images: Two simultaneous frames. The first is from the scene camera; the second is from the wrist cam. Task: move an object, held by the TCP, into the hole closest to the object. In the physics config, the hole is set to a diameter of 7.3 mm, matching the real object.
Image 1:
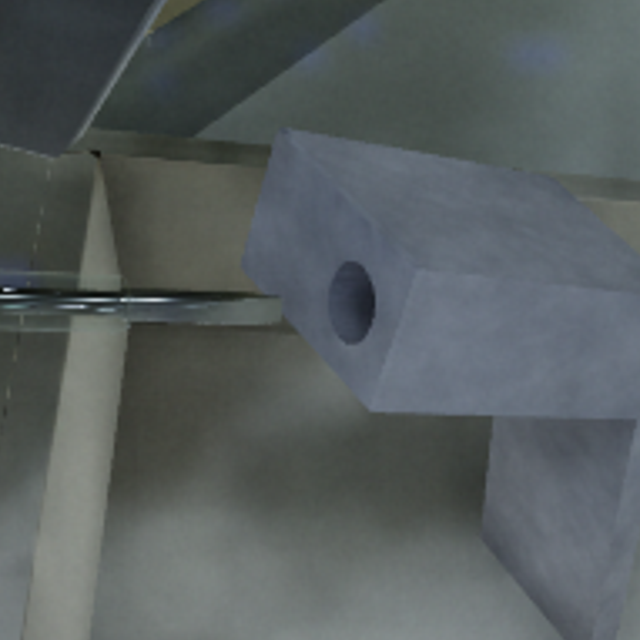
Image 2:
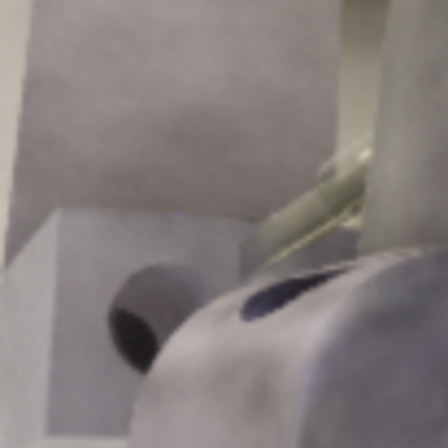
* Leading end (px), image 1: (281, 309)
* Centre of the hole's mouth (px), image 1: (351, 303)
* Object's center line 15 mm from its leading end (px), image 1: (102, 303)
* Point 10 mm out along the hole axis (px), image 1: (251, 294)
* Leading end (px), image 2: (242, 263)
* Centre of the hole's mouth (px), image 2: (168, 320)
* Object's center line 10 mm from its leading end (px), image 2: (322, 211)
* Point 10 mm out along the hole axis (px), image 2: (197, 301)
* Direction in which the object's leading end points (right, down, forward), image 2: [-0.63, 0.38, 0.68]
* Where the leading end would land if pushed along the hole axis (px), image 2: (229, 272)
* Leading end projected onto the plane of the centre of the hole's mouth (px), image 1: (321, 313)

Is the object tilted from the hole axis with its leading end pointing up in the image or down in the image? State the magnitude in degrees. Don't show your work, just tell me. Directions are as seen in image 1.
Up, 3 degrees

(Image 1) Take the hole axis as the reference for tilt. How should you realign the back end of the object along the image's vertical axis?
Tilt it up

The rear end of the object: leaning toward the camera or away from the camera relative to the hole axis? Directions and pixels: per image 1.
Away

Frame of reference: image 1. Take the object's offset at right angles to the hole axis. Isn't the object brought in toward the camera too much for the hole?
No

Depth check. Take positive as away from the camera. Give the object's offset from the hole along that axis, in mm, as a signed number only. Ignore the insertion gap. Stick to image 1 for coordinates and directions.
+5

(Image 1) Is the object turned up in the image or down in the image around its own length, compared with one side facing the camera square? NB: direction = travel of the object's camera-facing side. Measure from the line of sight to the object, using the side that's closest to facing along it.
Down
